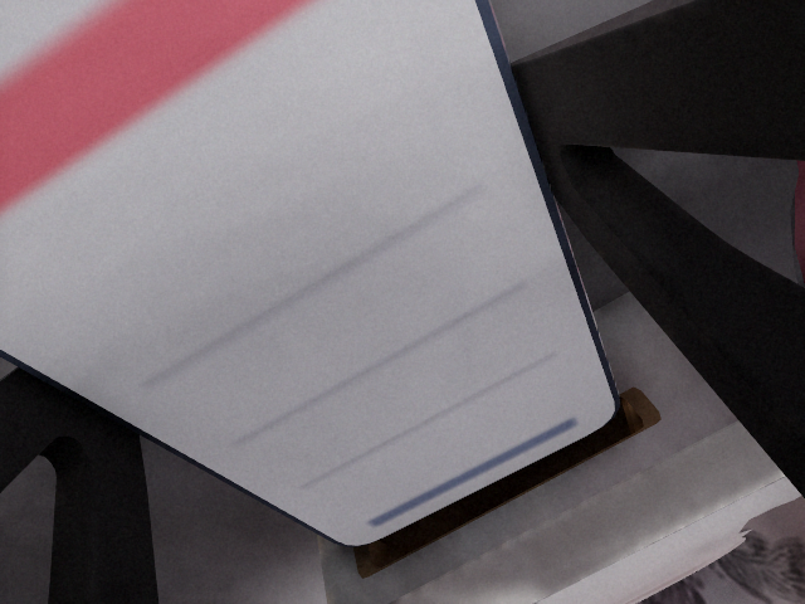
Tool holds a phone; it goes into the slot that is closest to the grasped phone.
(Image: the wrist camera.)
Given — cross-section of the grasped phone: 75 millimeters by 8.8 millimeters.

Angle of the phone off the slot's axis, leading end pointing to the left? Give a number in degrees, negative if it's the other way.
-1
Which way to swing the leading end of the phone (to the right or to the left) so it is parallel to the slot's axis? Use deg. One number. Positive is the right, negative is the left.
-1
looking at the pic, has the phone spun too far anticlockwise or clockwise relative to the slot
clockwise
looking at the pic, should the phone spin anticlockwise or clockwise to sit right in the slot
anticlockwise
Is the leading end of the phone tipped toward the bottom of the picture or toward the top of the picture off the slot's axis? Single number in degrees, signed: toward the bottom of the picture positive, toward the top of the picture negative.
1
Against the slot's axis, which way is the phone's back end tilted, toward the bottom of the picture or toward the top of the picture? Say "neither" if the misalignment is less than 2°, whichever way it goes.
neither
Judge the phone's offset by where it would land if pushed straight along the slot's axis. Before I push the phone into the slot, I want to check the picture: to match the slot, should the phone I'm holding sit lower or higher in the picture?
lower
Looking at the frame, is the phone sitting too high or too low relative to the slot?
Too high
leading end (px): (478, 474)
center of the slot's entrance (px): (498, 483)
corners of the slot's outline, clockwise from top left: (365, 534), (622, 395), (647, 425), (373, 571)
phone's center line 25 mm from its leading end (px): (438, 428)
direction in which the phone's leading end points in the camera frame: [0.45, 0.62, 0.64]
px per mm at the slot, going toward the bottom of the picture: 4.0
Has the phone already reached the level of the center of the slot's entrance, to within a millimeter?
no
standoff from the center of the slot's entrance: 5 mm
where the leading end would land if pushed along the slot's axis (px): (486, 482)
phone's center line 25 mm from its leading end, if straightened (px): (439, 430)
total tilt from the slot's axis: 2°
